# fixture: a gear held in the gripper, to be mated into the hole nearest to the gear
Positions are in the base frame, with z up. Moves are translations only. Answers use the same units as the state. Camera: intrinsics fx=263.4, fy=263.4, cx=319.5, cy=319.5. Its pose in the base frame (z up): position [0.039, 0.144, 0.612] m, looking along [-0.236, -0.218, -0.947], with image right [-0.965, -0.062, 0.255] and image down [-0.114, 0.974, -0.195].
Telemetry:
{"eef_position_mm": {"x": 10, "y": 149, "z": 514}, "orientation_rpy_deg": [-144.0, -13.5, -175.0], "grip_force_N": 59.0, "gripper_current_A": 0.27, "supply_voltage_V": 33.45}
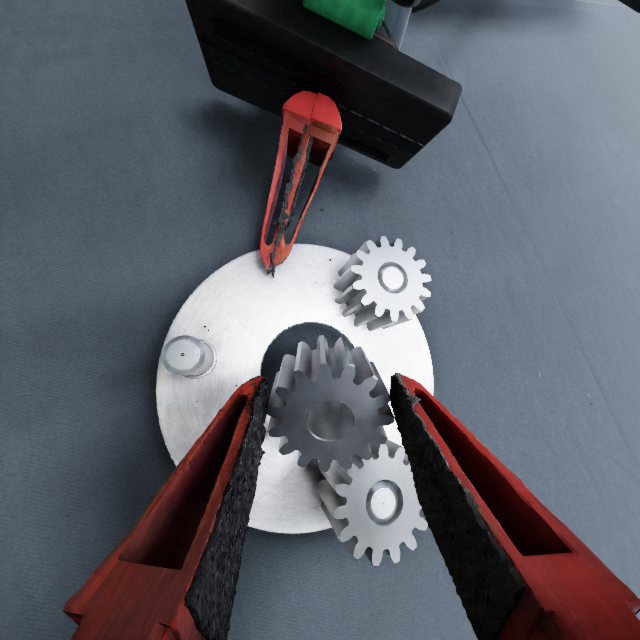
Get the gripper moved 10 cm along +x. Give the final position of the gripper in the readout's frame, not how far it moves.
{"x": 110, "y": 149, "z": 514}
